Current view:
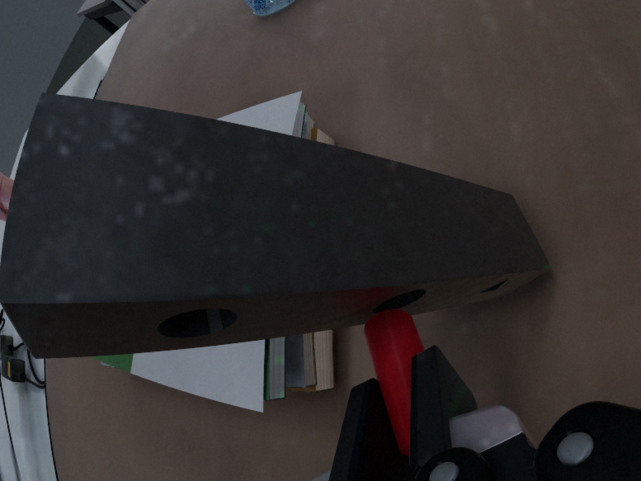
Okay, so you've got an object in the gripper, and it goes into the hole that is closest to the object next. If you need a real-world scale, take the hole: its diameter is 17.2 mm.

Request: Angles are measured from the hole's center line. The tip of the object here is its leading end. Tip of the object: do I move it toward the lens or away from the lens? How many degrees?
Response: Toward the lens, 24°
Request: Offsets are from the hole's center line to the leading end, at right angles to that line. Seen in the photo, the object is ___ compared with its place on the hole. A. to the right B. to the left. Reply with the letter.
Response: B
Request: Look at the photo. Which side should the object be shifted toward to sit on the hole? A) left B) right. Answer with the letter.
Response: B
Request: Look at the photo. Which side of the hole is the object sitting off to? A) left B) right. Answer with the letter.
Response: A
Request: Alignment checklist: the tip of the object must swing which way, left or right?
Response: left
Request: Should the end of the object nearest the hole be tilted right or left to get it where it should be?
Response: left
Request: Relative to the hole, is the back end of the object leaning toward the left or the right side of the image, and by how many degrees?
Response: Toward the left side, 2 degrees
